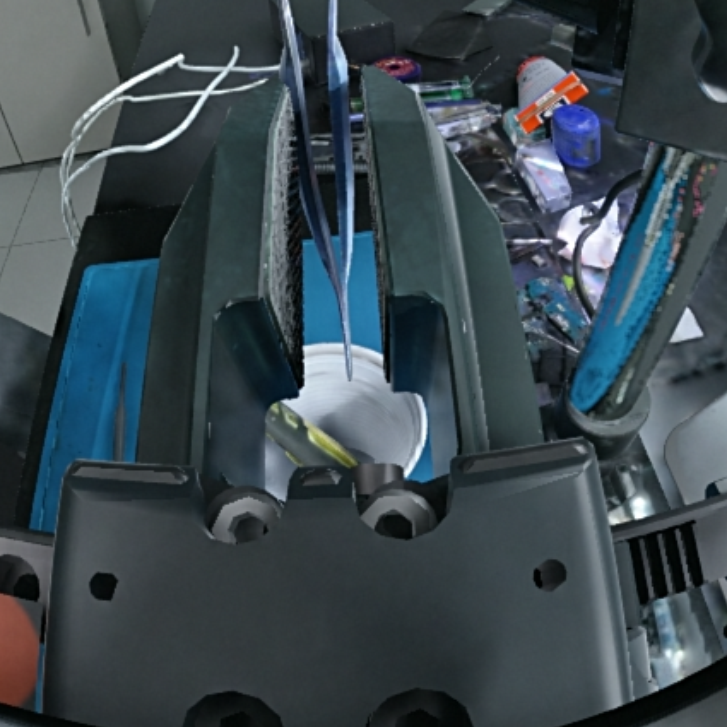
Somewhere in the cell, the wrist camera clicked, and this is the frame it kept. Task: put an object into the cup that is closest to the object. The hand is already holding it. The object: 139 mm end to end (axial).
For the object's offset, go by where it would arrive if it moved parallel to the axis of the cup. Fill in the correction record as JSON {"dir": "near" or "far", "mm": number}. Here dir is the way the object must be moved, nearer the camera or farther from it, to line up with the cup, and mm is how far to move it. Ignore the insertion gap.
{"dir": "far", "mm": 9}
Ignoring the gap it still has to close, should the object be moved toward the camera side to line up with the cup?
No
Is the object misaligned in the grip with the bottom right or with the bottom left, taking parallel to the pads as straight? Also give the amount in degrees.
0°
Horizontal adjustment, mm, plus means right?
-10 mm
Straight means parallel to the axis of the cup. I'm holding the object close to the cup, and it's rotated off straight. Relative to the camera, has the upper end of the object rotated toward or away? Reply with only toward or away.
toward
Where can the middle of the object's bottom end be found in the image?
(350,369)
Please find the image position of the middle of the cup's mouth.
(324,420)
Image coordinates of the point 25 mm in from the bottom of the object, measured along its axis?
(344,319)
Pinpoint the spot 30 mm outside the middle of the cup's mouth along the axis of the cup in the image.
(314,372)
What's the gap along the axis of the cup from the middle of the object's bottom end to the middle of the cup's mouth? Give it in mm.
42 mm
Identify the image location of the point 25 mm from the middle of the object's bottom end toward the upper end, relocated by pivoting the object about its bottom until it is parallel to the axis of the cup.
(344,313)
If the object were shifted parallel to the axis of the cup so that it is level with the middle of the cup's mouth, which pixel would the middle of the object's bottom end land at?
(358,439)
